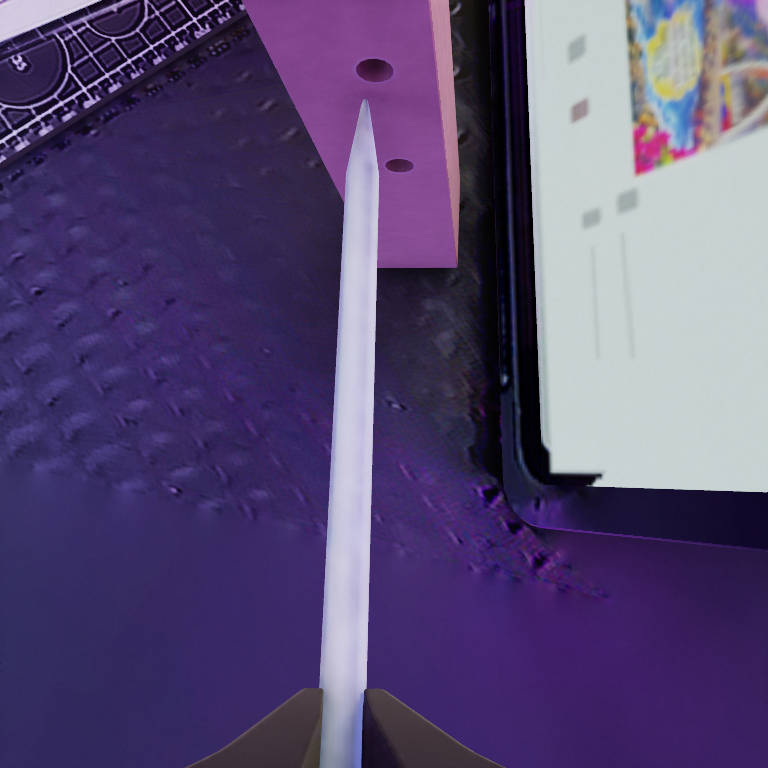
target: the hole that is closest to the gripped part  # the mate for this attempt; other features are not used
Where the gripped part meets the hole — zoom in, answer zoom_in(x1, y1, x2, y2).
zoom_in(230, 20, 440, 230)
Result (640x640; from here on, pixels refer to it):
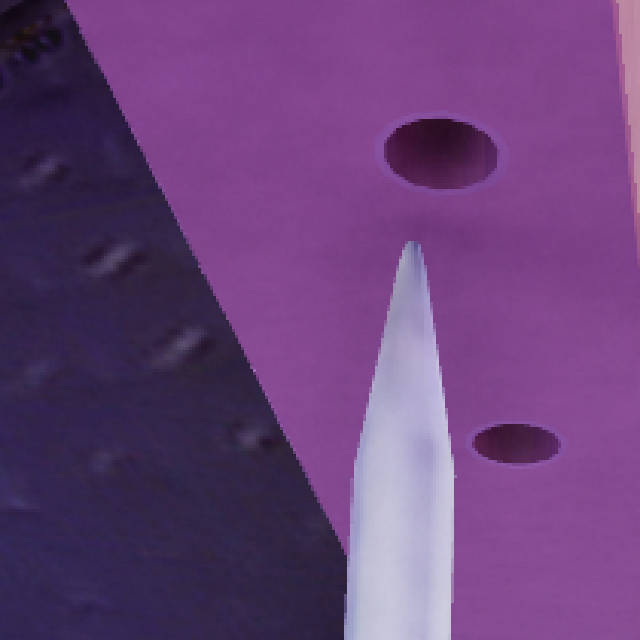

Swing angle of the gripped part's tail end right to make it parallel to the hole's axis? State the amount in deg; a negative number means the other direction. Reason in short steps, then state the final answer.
Leading end at [412, 245]
20 mm back along its center line: [403, 492]
If it were straight, that would be at [397, 538]
The difference has a component of 4.1 px right
At about 15.98 px/mm, that's 4.1 / 15.98 = 0.3 mm
Its tail end leans asin(0.3 / 20) = 1° that way, so its leading end points left
=> -1

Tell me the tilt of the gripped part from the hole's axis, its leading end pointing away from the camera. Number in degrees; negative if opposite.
15

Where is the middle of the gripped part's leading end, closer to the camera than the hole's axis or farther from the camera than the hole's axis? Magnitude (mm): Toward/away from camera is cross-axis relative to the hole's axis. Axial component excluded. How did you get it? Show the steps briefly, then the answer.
Leading end at [412, 245], hole at [441, 154]
Gap along the axis ≈ 1.8 mm
Pushed straight in, it lands at [413, 219]
Its miss has a component of 66.7 px farther from the camera
Scale that way ≈ 9.44 px/mm
Offset = 66.7 / 9.44 = 7.1 mm
=> farther, 7.1 mm

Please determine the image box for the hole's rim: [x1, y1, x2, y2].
[384, 118, 498, 189]

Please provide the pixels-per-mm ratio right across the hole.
16.2

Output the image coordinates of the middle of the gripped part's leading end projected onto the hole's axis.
[439, 182]
